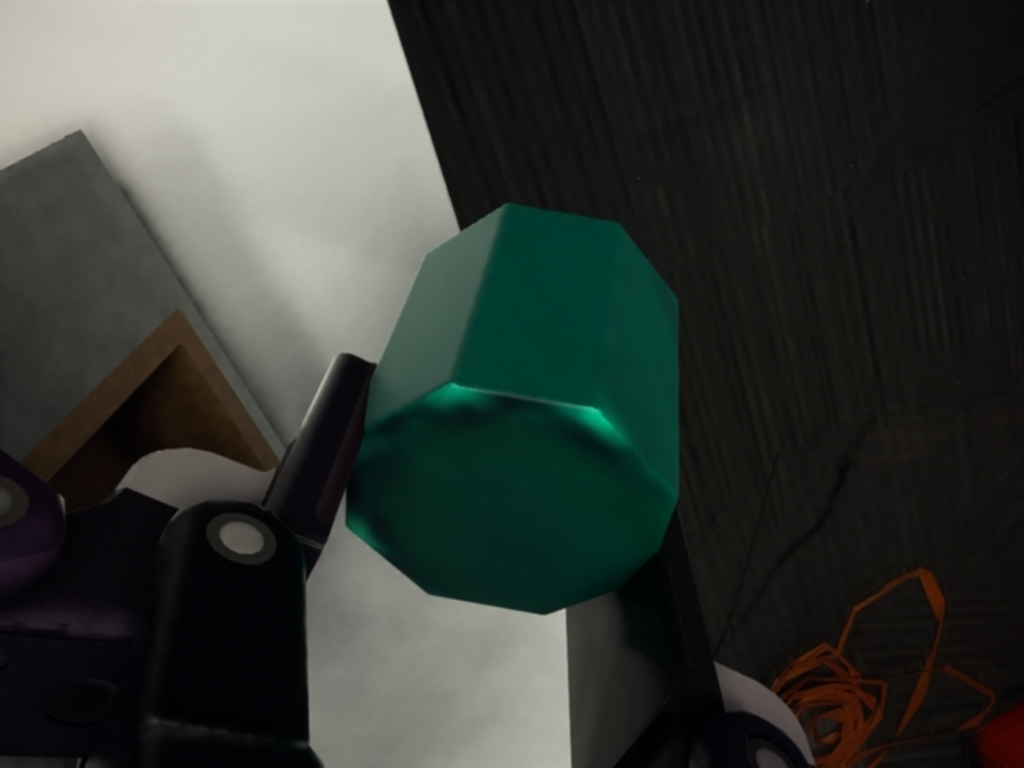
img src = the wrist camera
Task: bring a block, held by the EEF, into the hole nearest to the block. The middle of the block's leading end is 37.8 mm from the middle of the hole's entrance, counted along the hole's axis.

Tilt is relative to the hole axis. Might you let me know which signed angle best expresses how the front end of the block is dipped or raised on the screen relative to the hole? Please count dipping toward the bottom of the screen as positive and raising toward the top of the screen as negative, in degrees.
+8.6°
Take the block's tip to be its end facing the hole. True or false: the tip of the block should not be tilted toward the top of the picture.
False
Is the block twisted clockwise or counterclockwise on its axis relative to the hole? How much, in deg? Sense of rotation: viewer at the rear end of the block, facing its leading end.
counterclockwise, 7.1°
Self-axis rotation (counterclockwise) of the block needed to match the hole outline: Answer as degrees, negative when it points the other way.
-7.1
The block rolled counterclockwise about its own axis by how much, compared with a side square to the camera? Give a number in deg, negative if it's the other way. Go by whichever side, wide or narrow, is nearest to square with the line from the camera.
31.8
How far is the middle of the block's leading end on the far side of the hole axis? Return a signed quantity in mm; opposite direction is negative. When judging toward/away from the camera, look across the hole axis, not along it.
5
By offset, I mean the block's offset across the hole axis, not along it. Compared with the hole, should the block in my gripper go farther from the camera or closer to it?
It should go closer to the camera.
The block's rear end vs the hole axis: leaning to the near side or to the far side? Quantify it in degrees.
near side, 12.0°
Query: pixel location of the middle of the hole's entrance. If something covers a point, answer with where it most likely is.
x=189, y=513
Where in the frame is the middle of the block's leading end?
x=422, y=454
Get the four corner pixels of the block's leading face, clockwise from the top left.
x=412, y=327, x=486, y=405, x=434, y=604, x=335, y=520
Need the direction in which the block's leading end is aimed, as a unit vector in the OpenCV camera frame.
[-0.78, 0.40, 0.49]
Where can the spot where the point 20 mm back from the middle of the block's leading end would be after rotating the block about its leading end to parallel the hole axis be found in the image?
x=550, y=418
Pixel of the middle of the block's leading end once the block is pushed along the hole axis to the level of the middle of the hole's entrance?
x=210, y=513
